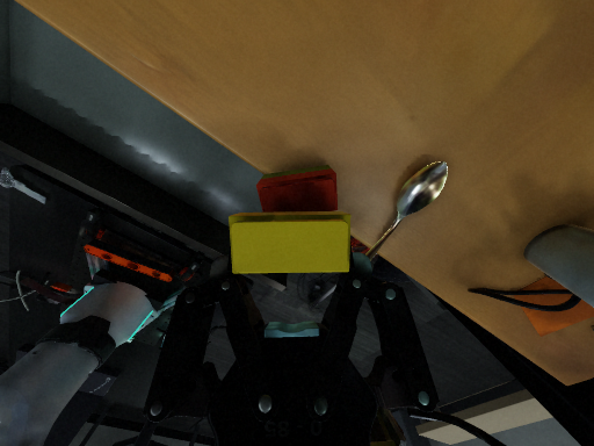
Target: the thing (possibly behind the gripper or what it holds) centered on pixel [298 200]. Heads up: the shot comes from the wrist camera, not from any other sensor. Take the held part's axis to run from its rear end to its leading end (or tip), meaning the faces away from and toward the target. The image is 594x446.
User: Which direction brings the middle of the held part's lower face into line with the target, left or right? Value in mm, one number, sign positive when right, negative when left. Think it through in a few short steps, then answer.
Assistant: Leading end at (291, 236), target at (298, 200)
Gap along the axis ≈ 37.6 mm
Pushed straight on, it lands at (292, 212)
Its miss has a component of 5.5 px left
Scale that way ≈ 1.23 px/mm
Offset = 5.5 / 1.23 = 4.5 mm
So: 4.5
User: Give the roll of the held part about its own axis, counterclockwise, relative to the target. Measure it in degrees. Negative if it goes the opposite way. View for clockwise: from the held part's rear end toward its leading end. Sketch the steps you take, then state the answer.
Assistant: Across its leading end, its midline runs from (241, 237) to (341, 236)
Matched to the target, that would run from (242, 243) to (341, 229)
So it's rolled about 8° clockwise
So: -8
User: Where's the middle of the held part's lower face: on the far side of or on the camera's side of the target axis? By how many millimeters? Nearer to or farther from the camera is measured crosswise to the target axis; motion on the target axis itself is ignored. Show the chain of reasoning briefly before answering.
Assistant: Leading end at (291, 236), target at (298, 200)
Gap along the axis ≈ 37.6 mm
Pushed straight on, it lands at (292, 212)
Its miss has a component of 12.4 px away from the camera
Scale that way ≈ 1.15 px/mm
Offset = 12.4 / 1.15 = 10.8 mm
So: 10.8 mm to the far side
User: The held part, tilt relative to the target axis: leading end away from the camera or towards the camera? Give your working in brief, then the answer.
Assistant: If it were straight, the held part would be seen about 32° from end-on
It's seen about 13° from end-on
Its rear end leans 32 - 13 = 19° towards the camera, so its leading end points away from the camera
So: Away
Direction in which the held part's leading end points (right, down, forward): [0.00, -0.15, 0.99]
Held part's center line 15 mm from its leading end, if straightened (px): (290, 250)
